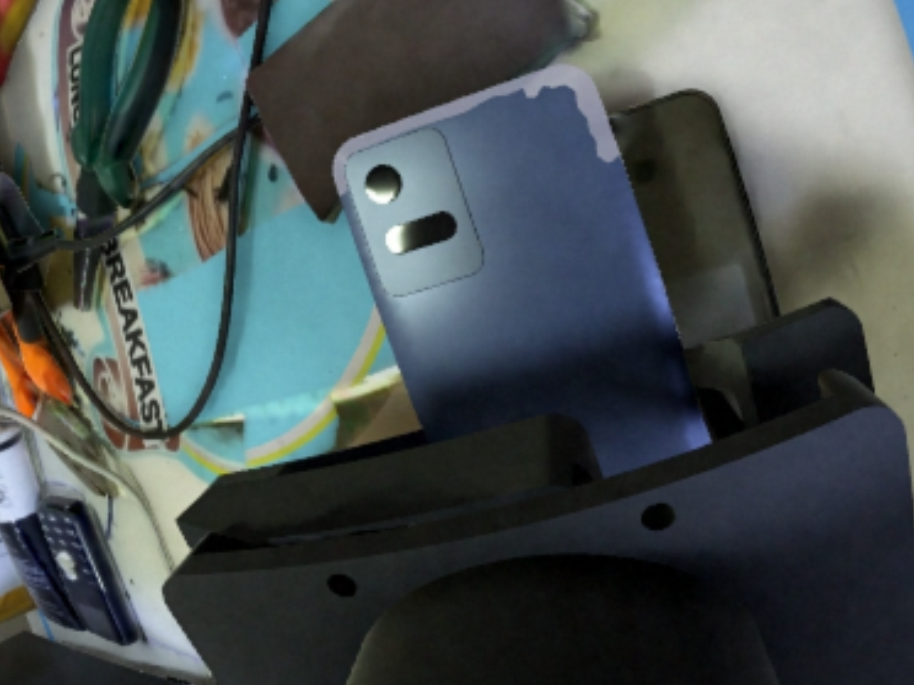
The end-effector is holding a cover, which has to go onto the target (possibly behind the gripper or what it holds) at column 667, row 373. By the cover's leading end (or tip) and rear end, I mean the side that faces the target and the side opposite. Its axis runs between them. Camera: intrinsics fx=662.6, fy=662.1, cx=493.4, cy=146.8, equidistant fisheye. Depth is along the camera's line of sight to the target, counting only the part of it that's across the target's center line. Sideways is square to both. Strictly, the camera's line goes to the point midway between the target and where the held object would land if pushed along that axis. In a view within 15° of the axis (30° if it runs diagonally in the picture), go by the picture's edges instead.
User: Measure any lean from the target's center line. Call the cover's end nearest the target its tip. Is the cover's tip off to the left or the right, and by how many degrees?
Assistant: The left, 11.6°
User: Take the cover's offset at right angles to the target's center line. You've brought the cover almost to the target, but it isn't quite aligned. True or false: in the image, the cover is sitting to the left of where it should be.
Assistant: True
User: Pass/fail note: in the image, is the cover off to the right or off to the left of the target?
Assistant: Off to the left
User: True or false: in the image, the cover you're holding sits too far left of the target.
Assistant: True
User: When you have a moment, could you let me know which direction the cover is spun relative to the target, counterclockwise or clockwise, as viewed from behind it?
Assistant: Counterclockwise
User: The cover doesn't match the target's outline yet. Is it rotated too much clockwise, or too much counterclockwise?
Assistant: It's rotated too much counterclockwise.
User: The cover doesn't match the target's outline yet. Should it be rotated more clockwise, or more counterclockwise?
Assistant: It should be rotated more clockwise.
